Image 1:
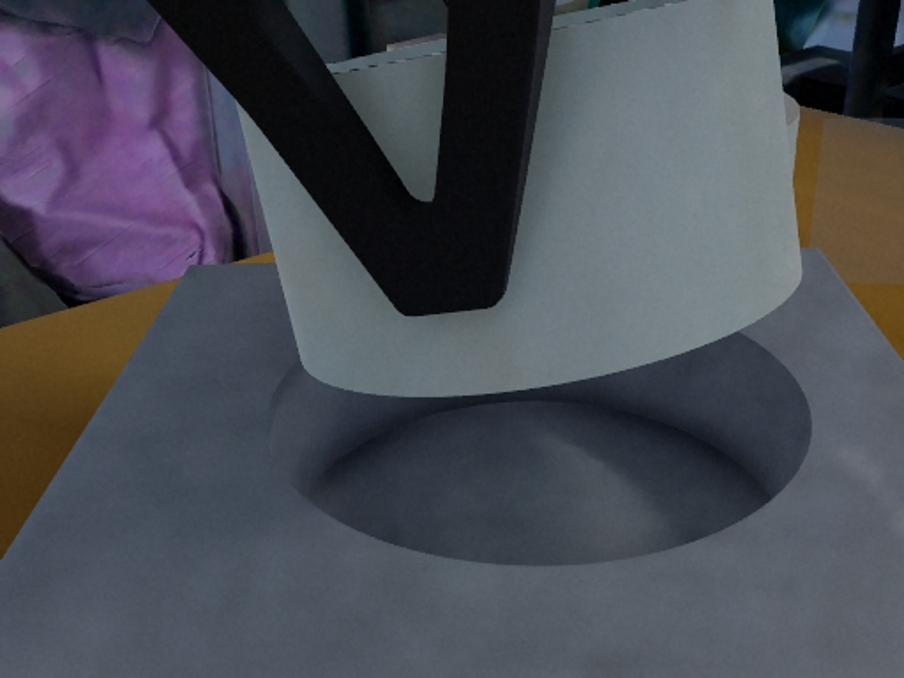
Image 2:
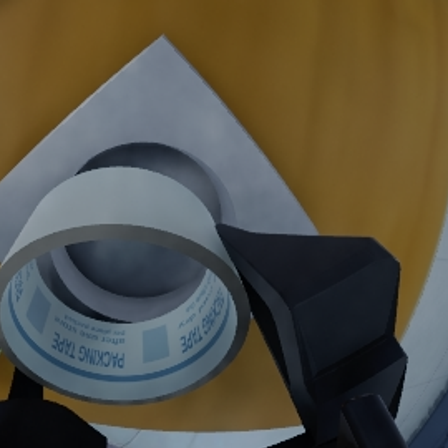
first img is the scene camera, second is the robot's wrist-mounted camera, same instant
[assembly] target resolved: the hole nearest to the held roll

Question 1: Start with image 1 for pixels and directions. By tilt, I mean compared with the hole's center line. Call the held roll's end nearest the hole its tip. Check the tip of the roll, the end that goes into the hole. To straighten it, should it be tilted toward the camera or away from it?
Away from it
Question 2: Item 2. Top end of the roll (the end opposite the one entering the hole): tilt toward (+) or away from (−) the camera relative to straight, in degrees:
-9°
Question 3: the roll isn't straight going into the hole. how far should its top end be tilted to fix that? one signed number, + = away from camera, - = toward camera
-9°
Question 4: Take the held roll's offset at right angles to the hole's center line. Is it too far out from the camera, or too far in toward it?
Too far out from the camera, 11.7 mm.
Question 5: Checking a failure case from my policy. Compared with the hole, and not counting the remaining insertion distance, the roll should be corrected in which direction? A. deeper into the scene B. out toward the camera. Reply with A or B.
B
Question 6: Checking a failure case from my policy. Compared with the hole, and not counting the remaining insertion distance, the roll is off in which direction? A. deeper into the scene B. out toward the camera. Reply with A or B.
A
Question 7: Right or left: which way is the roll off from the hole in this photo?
It's off to the right.
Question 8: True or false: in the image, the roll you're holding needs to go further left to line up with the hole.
True
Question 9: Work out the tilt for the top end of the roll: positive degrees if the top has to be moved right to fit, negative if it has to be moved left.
+10°
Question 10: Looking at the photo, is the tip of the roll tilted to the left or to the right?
To the right.
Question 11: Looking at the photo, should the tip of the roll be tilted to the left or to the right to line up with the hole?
To the left.
